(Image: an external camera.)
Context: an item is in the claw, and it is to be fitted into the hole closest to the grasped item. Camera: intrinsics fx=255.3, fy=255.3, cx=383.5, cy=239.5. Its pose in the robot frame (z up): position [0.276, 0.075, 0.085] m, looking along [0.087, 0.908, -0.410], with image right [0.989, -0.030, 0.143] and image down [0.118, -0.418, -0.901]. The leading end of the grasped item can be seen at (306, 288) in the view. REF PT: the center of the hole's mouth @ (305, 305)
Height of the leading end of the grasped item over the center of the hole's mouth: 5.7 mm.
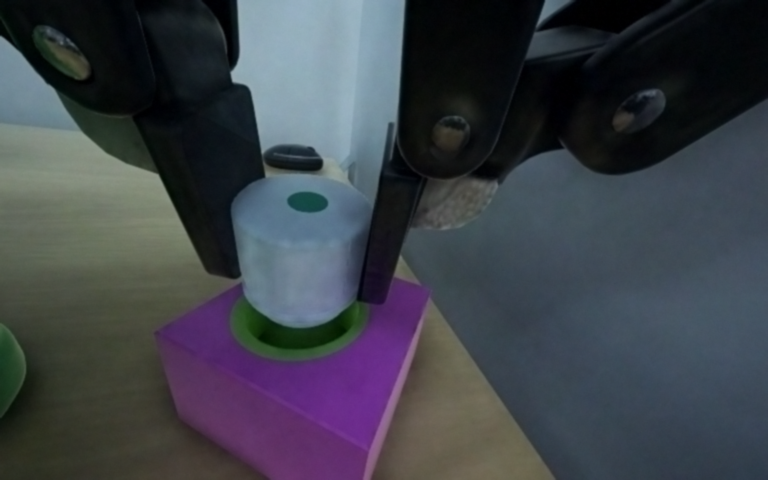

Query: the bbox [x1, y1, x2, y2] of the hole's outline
[243, 276, 358, 349]

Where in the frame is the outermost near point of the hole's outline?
(304, 349)

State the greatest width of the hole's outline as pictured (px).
115

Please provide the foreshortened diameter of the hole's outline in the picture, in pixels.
72

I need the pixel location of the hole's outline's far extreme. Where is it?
(305, 275)

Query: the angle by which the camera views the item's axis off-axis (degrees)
41

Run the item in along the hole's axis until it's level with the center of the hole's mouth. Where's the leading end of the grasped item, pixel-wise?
(305, 304)

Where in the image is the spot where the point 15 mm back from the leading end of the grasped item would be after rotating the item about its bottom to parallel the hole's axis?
(307, 241)

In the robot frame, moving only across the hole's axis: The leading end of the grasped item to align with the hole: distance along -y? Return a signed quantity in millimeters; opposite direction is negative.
1

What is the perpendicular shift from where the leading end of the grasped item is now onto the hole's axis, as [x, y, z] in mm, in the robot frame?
[-0.1, -0.6, 0.0]

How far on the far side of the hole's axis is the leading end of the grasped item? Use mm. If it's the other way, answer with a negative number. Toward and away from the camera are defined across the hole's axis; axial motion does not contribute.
1

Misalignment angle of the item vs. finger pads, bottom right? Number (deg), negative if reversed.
-1

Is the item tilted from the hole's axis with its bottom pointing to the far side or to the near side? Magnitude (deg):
13 deg to the far side

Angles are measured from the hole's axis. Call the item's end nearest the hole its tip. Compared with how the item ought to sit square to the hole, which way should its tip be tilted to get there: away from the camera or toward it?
Toward it
